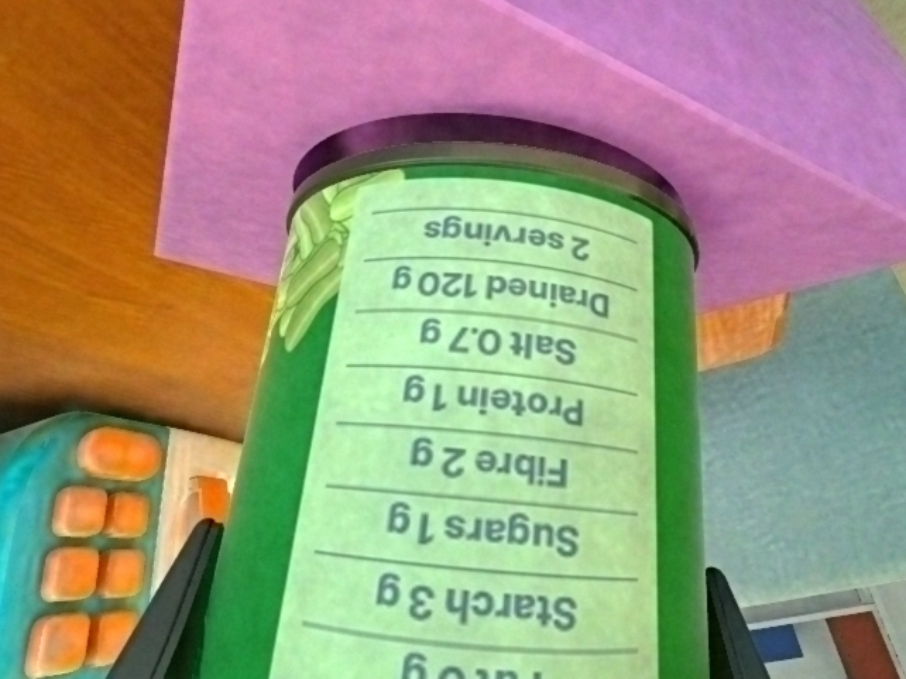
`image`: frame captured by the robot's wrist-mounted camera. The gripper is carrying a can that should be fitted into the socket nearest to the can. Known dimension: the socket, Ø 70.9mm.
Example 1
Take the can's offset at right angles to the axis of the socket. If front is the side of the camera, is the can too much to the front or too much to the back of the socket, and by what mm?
Too much to the front, 5.2 mm.
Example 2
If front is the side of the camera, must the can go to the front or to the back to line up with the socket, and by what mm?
To the back, 5.2 mm.
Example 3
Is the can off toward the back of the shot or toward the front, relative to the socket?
Toward the front
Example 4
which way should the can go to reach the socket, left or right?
left
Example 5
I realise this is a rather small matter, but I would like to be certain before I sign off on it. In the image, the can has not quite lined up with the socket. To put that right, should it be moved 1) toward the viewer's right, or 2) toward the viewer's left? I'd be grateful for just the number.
2
